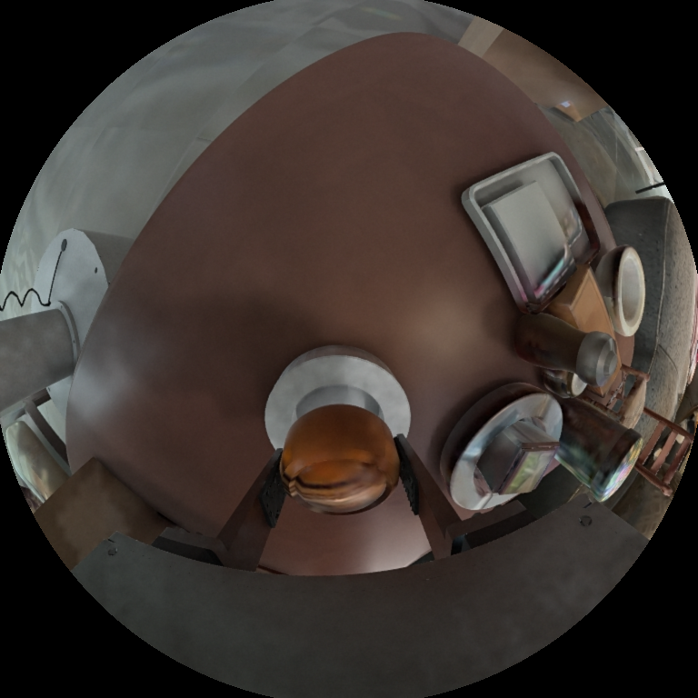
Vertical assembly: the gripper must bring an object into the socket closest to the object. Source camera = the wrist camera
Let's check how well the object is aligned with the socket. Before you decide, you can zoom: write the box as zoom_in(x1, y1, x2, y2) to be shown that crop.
zoom_in(240, 280, 490, 530)
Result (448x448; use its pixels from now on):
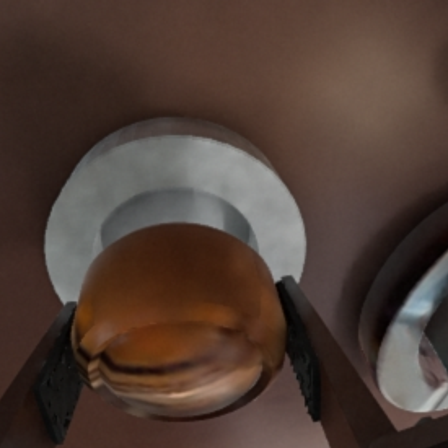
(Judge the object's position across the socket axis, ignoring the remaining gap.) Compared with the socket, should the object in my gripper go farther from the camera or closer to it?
It should go farther from the camera.
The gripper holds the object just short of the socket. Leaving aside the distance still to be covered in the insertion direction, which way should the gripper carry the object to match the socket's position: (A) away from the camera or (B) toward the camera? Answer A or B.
A
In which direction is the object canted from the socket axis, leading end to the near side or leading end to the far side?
near side
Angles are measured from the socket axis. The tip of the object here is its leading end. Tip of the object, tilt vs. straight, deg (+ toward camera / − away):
9°
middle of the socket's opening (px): [175, 264]
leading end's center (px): [178, 292]
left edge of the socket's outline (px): [92, 264]
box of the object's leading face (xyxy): [89, 220, 266, 346]
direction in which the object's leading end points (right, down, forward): [-0.05, -0.38, 0.92]
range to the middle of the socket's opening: 19.2 cm
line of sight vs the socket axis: 32 deg
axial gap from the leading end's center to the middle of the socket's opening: 31.7 mm
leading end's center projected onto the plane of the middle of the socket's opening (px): [176, 248]
